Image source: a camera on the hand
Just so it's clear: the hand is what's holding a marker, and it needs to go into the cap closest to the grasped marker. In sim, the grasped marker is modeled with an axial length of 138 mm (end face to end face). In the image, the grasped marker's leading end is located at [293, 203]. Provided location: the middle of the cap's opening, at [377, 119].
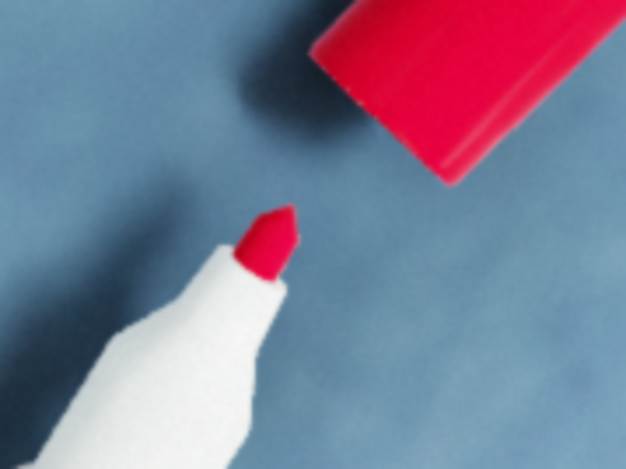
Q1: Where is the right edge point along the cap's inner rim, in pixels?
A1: [439, 177]

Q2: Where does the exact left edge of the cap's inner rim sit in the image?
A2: [317, 62]

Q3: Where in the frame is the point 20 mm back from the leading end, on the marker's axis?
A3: [170, 397]

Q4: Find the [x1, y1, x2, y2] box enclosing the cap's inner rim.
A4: [317, 62, 438, 177]

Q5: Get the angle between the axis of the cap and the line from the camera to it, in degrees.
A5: 90°

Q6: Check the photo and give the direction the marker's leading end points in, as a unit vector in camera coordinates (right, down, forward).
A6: [0.52, -0.85, -0.09]

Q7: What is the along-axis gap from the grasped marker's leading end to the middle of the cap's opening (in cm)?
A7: 1.00 cm

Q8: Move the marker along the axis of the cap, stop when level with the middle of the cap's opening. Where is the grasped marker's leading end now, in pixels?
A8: [377, 119]

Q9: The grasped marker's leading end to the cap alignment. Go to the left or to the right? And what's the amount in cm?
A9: 0.00 cm

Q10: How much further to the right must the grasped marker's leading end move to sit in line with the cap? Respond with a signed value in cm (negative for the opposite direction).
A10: 0.00

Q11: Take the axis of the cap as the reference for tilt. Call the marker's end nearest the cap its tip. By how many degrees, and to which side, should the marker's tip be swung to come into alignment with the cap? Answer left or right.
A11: 12 degrees, right

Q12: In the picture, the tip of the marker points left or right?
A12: left
